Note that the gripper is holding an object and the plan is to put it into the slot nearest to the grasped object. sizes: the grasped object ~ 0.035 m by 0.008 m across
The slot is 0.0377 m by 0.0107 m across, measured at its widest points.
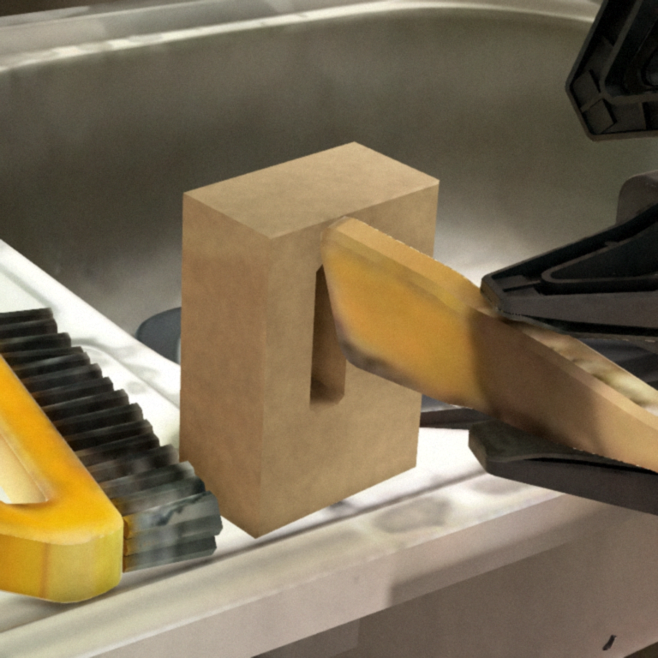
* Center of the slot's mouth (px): (330, 335)
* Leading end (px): (338, 285)
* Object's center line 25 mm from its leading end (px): (423, 325)
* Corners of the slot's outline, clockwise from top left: (316, 265), (352, 252), (343, 401), (308, 416)
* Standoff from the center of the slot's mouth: 16 mm
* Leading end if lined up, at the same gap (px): (381, 363)
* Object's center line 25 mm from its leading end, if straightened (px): (422, 329)
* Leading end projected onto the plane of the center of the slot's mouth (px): (285, 258)
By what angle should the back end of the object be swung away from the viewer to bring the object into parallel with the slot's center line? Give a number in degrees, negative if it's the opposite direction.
1.3
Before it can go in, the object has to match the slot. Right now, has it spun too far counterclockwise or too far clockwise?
counterclockwise
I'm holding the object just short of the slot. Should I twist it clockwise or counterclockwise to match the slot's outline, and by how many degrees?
Clockwise, 13.9 degrees.
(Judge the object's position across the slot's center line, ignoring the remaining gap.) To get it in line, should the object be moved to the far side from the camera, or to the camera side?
To the far side from the camera, 25 mm.
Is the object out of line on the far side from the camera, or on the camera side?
On the camera side, 25 mm.
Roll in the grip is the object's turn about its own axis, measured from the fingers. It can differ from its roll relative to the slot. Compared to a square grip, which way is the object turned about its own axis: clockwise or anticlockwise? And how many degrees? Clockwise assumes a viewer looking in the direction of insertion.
18.0 degrees anticlockwise
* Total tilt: 2.2 degrees
